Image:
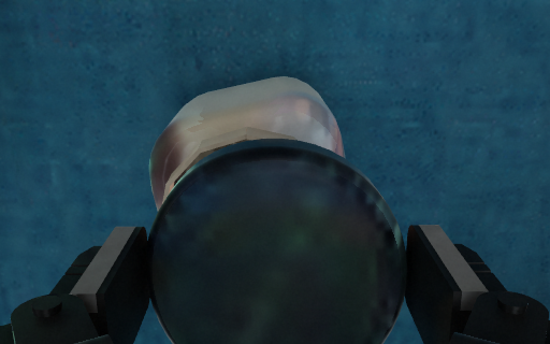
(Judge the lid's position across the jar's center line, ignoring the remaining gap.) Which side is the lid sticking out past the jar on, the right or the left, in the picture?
right

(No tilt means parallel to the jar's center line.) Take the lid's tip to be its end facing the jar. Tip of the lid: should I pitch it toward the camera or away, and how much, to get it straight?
Toward, 2°

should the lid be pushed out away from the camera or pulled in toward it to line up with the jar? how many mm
pushed out away from the camera, 5.3 mm
